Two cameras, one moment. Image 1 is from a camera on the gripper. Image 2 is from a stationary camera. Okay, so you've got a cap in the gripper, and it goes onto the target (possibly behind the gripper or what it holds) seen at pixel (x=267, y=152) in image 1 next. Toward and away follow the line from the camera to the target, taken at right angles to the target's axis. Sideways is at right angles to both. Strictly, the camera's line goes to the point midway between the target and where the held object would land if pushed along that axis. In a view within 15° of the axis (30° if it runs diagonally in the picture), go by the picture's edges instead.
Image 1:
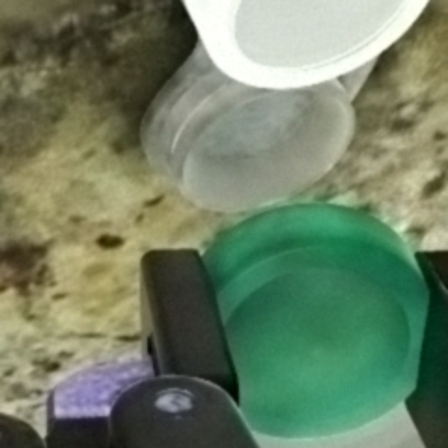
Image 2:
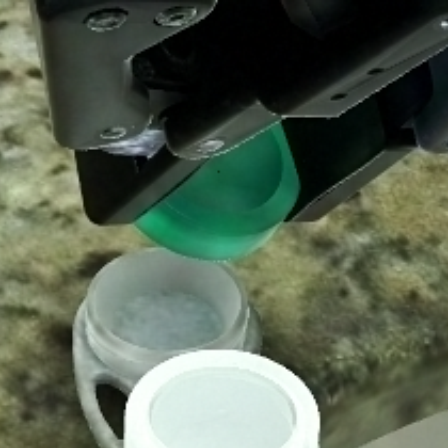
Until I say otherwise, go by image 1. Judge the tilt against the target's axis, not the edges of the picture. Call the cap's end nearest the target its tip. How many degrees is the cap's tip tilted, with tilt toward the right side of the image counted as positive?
5°

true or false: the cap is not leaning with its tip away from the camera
false

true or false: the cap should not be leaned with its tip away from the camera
true

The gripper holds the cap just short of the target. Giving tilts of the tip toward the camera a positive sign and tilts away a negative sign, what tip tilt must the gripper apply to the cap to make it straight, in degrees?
+25°

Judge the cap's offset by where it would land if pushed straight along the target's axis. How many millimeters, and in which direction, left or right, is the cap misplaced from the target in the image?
4.5 mm, left

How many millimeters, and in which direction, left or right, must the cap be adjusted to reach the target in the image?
4.5 mm, right

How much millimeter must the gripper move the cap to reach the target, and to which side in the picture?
4.5 mm to the right
